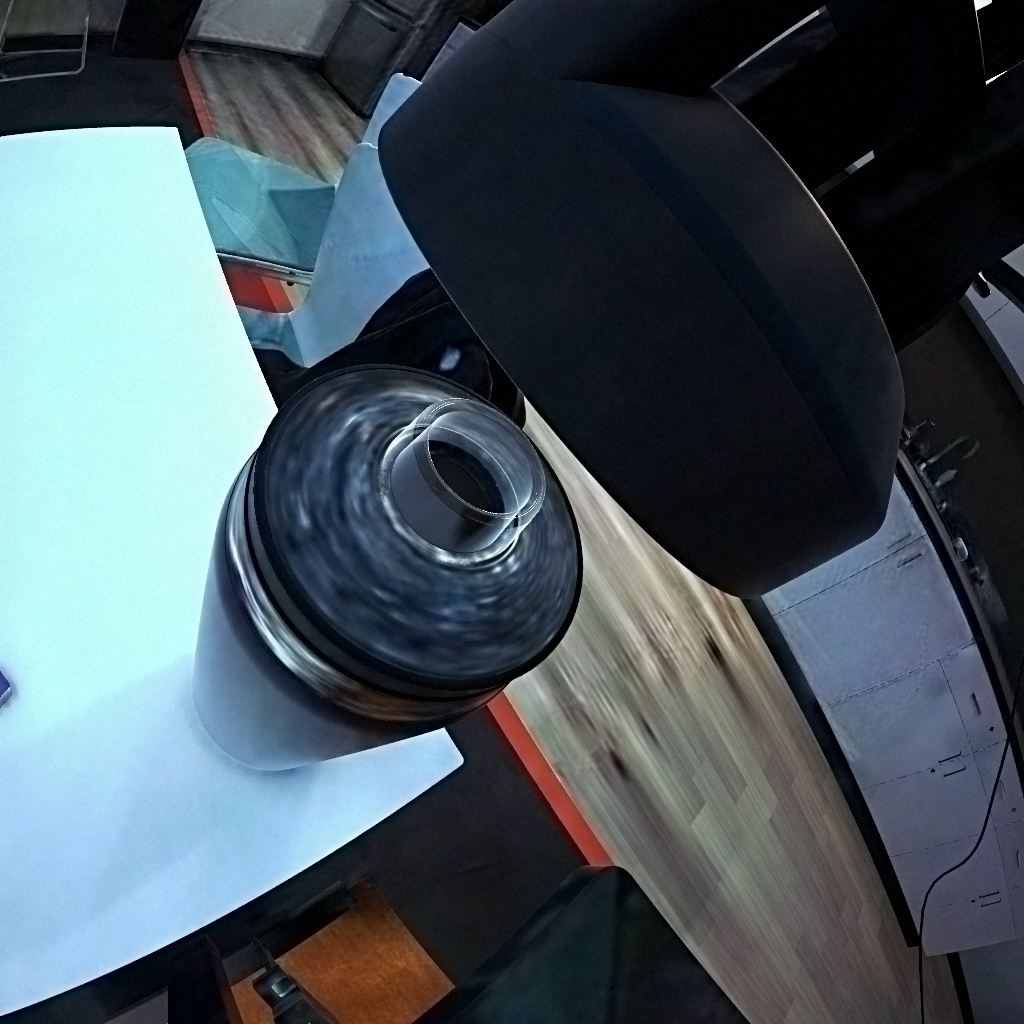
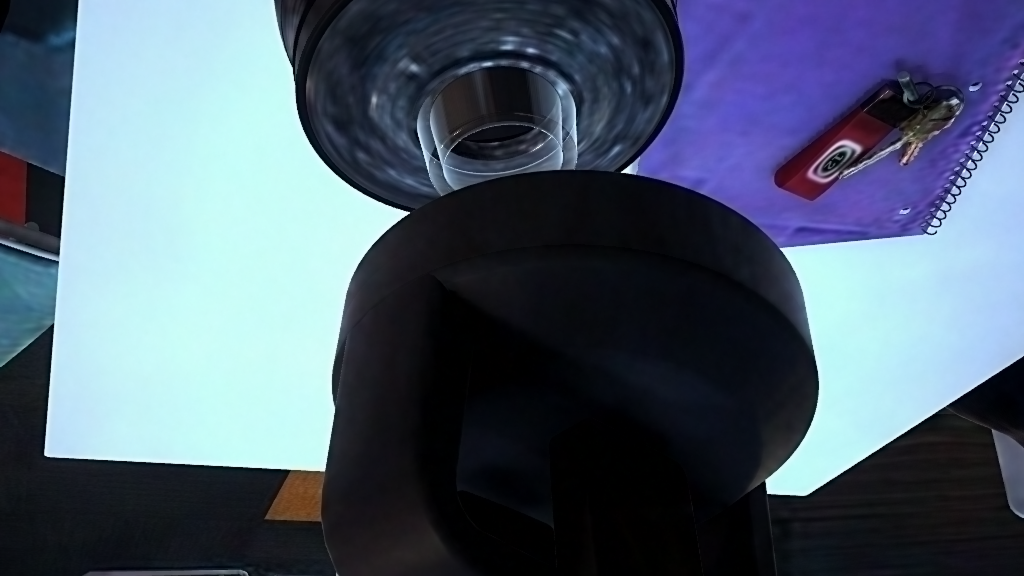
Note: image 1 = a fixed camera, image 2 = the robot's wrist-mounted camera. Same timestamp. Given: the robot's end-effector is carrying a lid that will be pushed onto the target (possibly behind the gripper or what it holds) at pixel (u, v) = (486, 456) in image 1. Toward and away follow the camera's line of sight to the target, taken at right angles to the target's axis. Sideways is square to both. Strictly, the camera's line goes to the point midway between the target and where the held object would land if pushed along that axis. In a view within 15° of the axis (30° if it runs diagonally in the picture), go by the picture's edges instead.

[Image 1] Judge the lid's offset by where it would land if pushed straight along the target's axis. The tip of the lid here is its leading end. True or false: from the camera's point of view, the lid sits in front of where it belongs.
True
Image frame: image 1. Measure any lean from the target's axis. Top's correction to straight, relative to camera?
9° toward the camera.
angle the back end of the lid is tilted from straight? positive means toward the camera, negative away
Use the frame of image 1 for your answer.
-9°
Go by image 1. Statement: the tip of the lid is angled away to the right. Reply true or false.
false
